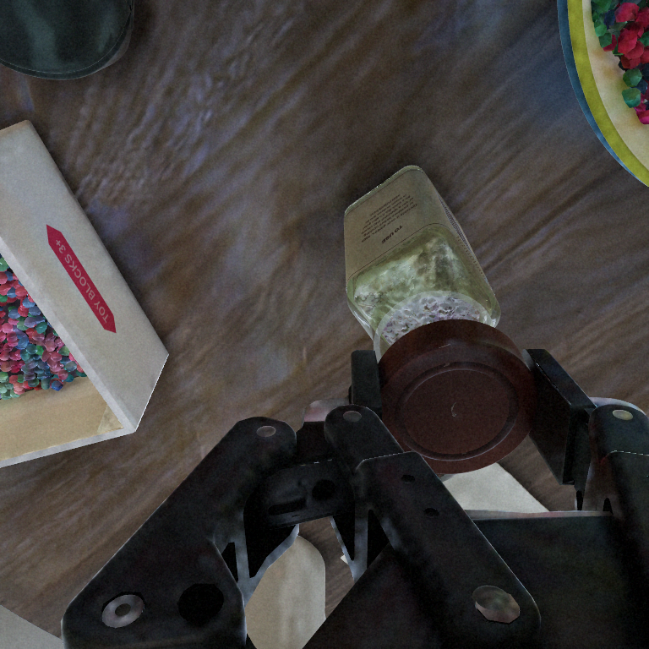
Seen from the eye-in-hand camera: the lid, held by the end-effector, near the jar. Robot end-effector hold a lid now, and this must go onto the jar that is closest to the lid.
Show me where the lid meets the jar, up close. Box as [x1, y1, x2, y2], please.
[330, 230, 610, 510]
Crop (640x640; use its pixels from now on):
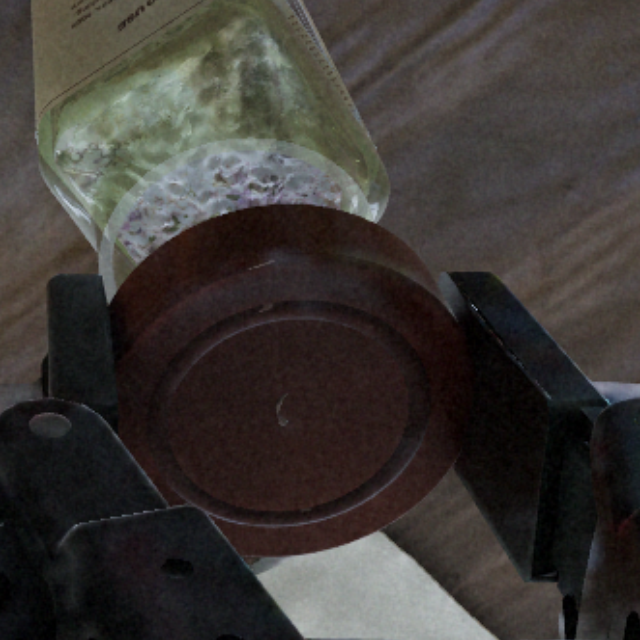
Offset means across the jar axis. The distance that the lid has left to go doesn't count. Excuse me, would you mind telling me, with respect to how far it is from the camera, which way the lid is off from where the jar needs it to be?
Too far from the camera
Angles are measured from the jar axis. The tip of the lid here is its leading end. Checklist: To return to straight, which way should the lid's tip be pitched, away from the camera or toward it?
The tip should be pitched 2° toward the camera.
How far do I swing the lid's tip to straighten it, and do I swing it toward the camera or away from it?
2°, toward the camera
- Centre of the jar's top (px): x=236, y=258
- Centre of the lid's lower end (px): x=268, y=358
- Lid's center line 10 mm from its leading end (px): x=283, y=407
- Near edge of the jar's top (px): x=205, y=143
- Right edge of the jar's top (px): x=376, y=223
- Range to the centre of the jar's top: 18.3 cm
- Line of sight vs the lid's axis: 37 degrees
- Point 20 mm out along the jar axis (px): x=260, y=347
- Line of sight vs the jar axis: 35 degrees
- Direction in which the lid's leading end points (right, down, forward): [0.01, -0.49, 0.87]
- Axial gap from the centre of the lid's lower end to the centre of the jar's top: 20.2 mm
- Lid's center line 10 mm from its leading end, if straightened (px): x=283, y=410
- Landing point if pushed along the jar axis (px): x=244, y=268
